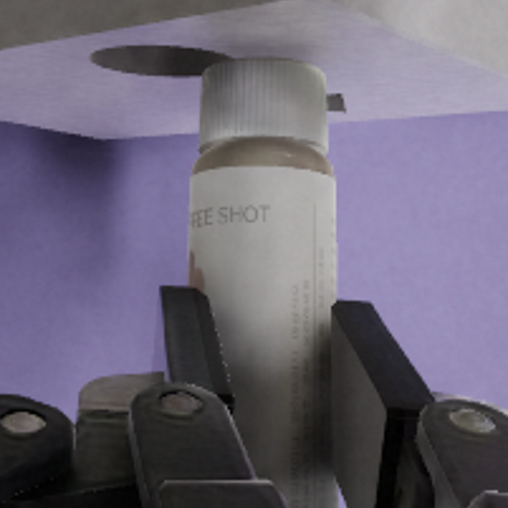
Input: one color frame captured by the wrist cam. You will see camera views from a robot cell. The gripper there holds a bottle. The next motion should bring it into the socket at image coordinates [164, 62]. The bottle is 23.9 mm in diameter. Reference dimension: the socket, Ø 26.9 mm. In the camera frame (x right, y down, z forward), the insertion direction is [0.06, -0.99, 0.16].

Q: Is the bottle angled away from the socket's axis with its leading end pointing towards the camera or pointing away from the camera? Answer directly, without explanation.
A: away
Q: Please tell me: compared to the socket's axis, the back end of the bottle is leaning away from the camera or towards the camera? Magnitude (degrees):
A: towards, 7°
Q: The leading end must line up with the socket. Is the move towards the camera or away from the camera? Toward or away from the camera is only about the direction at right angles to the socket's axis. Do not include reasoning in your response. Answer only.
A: away
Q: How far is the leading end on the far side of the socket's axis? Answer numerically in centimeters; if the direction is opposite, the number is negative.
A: -0.6
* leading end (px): (263, 74)
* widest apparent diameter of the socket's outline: 152 px
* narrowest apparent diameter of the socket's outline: 31 px
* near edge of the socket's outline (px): (161, 45)
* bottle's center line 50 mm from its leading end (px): (260, 376)
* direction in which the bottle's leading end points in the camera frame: [0.05, -0.96, 0.28]
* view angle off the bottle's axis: 72°
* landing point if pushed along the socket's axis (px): (263, 59)
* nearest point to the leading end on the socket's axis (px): (163, 77)
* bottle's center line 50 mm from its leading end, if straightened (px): (252, 375)
